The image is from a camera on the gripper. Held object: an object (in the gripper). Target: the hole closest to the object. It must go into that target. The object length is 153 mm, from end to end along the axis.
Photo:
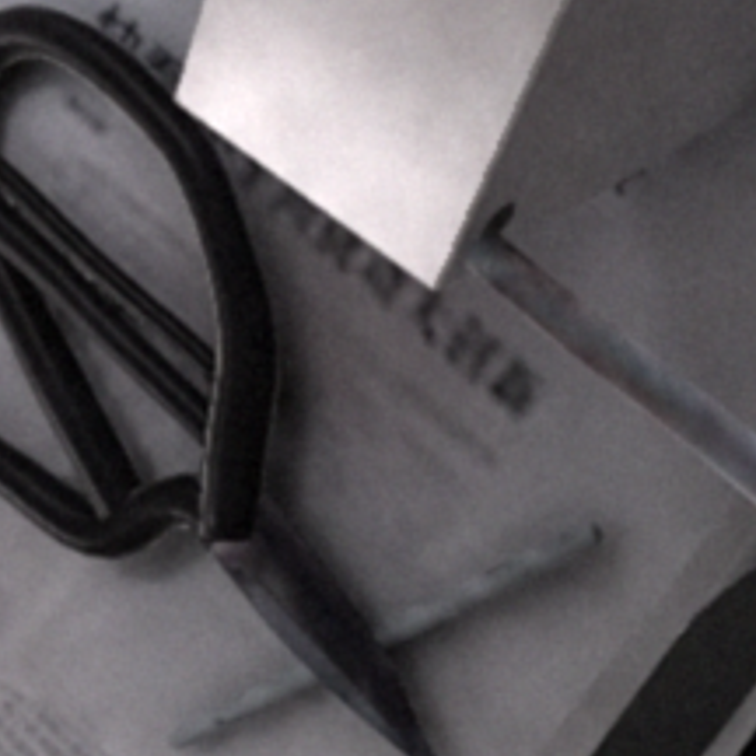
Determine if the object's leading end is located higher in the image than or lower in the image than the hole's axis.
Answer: Lower
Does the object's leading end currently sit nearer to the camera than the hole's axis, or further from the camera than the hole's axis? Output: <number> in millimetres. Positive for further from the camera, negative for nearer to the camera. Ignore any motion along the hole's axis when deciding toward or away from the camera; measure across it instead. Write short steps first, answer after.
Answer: Leading end at [482, 249], hole at [497, 224]
Gap along the axis ≈ 1.3 mm
Pushed straight in, it lands at [472, 242]
Its miss has a component of 8.2 px nearer to the camera
Scale that way ≈ 3.05 px/mm
Offset = 8.2 / 3.05 = 2.7 mm
=> -2.7
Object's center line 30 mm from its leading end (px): [705, 424]
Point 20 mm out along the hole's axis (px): [646, 332]
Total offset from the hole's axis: 4.1 mm
